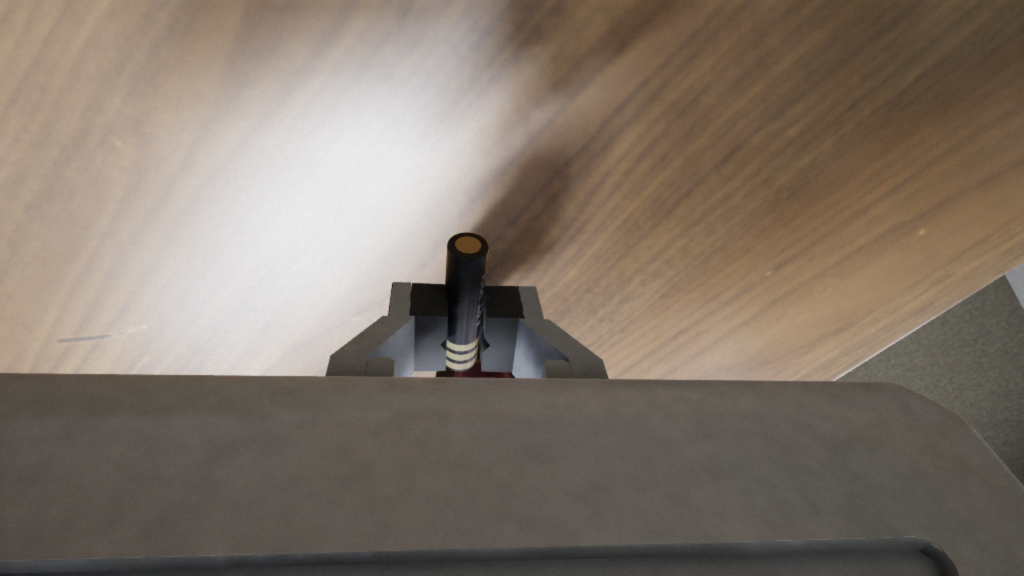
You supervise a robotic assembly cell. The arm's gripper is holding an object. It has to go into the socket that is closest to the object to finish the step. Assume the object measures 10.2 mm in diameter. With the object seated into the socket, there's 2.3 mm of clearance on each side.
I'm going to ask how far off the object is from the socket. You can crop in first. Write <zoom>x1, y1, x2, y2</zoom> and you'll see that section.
<zoom>360, 200, 610, 450</zoom>
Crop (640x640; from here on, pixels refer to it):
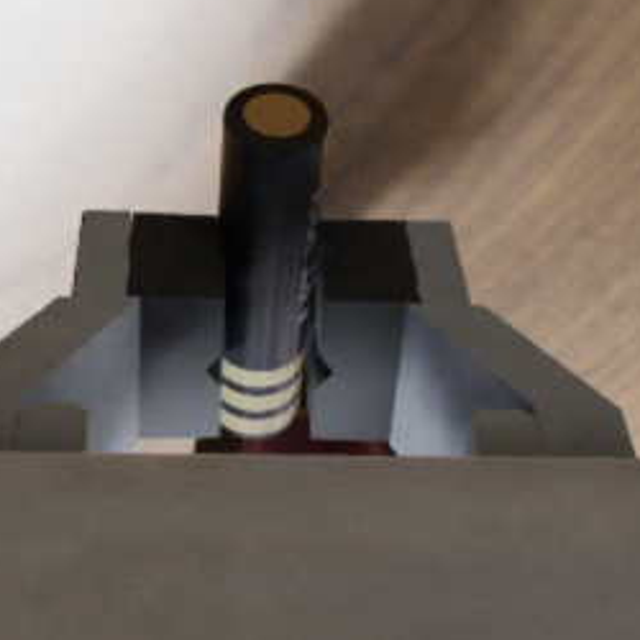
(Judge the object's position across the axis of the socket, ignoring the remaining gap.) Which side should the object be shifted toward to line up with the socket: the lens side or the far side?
the far side
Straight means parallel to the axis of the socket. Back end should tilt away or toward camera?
away
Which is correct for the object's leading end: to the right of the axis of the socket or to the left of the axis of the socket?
Left
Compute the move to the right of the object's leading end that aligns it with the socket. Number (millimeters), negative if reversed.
8.2
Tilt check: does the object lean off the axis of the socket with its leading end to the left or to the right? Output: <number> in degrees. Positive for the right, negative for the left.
2.1
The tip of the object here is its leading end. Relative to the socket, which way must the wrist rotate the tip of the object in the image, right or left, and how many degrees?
Left, 2.1 degrees
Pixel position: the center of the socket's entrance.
[315, 458]
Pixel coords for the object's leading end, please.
[252, 410]
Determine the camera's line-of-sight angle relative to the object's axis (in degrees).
39.0°
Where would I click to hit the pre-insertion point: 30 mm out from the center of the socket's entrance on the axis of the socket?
[351, 258]
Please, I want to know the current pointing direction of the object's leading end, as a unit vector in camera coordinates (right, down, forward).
[-0.11, 0.71, 0.69]
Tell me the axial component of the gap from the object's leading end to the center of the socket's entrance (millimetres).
10.1 mm
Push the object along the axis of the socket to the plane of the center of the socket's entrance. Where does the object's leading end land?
[243, 474]
